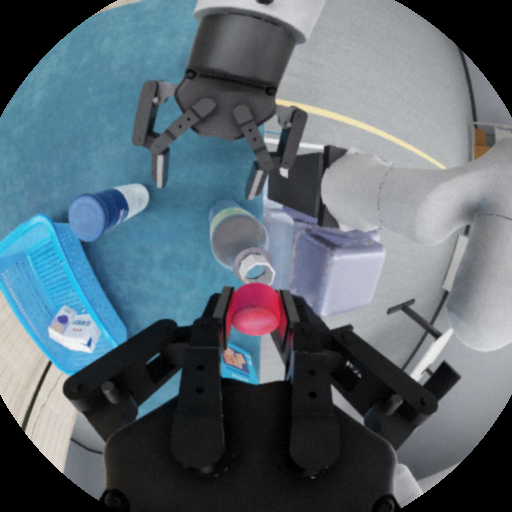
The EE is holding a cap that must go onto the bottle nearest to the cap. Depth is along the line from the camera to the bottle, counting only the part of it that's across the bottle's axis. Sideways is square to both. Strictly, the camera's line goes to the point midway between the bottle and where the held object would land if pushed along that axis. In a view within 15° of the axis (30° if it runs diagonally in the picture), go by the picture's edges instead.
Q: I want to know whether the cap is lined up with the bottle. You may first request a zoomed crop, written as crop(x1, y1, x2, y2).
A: crop(200, 230, 300, 330)
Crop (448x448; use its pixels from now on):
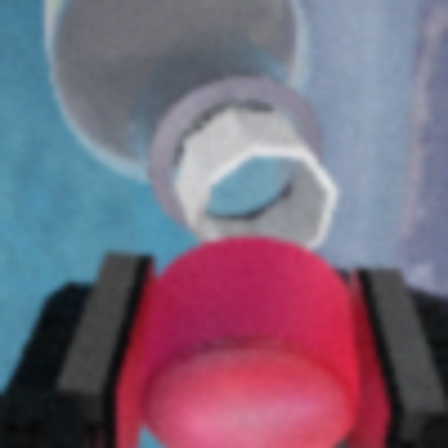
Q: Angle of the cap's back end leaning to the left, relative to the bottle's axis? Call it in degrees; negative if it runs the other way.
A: 17.1
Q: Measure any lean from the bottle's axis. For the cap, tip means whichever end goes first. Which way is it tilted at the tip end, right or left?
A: right
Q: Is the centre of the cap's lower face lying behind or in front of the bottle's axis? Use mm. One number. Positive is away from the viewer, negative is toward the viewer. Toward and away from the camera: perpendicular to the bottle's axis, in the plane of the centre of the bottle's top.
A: 3.5
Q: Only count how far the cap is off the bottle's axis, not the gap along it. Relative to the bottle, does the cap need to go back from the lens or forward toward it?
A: Forward toward the lens, 3.5 mm.
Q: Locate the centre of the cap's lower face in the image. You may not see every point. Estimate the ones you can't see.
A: [249, 314]
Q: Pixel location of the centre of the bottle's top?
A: [266, 212]
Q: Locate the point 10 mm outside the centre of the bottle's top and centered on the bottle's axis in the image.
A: [283, 242]
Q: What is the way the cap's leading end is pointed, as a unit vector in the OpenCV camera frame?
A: [0.01, -0.53, 0.85]
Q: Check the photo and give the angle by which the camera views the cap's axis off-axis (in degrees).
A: 44.4°
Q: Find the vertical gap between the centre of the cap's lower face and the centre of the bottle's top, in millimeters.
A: 17.7 mm
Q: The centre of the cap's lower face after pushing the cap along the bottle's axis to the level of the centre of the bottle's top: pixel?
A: [222, 253]
